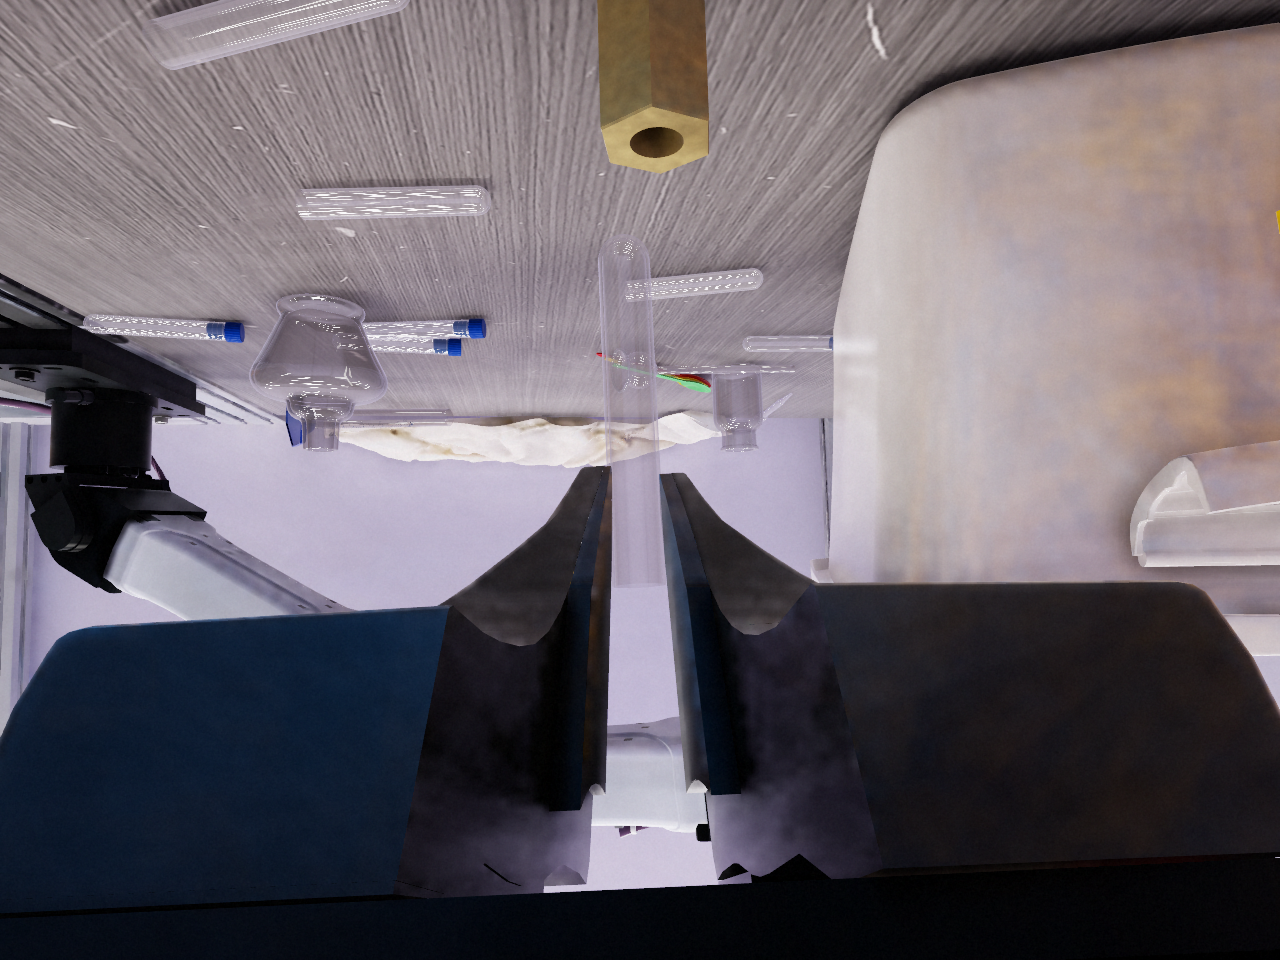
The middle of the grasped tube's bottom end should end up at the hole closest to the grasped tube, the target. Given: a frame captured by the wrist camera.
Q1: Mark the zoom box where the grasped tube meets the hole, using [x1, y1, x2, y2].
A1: [410, 0, 870, 460]
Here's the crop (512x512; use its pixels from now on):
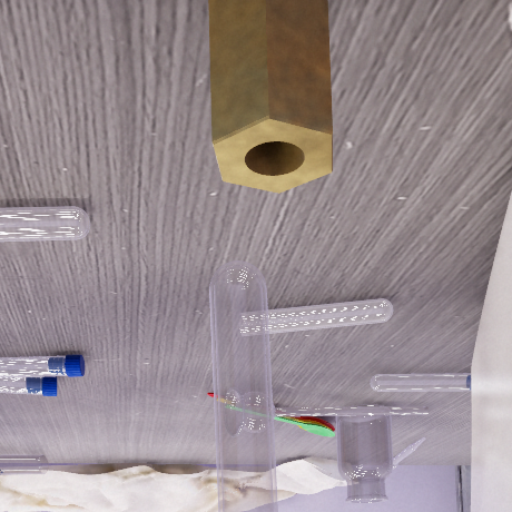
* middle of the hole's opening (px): [274, 159]
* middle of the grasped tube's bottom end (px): [236, 263]
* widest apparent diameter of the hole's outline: 60 px
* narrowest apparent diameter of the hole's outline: 34 px
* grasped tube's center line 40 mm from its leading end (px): [245, 458]
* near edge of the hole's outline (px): [274, 141]
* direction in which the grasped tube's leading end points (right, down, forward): [-0.05, -1.00, 0.07]
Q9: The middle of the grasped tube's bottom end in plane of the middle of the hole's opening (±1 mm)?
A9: no
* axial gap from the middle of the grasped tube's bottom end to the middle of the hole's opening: 23.9 mm
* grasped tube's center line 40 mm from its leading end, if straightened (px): [242, 458]
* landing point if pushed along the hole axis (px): [233, 150]
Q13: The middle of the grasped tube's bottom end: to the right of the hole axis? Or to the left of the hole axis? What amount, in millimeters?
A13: left, 8.4 mm
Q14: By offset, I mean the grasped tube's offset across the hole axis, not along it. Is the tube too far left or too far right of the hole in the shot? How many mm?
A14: Left, 8.4 mm
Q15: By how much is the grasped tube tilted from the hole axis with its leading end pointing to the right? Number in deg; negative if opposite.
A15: -1
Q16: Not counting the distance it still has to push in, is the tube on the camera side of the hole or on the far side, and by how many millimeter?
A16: On the camera side, 3.8 mm.
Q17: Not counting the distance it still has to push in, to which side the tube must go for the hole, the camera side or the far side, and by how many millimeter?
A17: To the far side, 3.8 mm.
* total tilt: 1°
